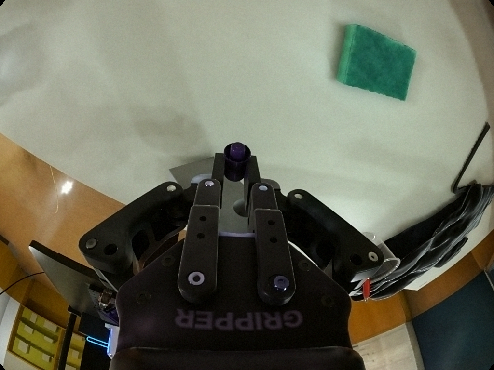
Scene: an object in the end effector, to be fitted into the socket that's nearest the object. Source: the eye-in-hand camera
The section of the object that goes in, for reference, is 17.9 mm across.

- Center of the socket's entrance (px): (246, 207)
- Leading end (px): (234, 173)
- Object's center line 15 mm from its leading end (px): (236, 160)
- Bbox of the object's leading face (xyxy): [223, 164, 245, 182]
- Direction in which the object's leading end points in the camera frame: [-0.13, 0.55, 0.83]
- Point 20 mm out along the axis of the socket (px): (249, 189)
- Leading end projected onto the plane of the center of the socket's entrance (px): (231, 202)
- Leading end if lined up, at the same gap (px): (251, 178)
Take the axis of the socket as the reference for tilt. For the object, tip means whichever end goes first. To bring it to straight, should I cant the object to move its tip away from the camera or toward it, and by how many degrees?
Tip toward the camera, 17°
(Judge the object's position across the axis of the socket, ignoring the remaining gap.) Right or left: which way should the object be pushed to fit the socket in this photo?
It should be pushed to the right.
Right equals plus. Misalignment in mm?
-13.1 mm
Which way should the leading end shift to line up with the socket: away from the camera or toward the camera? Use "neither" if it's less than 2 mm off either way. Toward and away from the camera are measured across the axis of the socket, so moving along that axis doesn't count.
Toward
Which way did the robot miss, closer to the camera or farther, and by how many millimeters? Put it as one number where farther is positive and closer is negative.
+3.6 mm
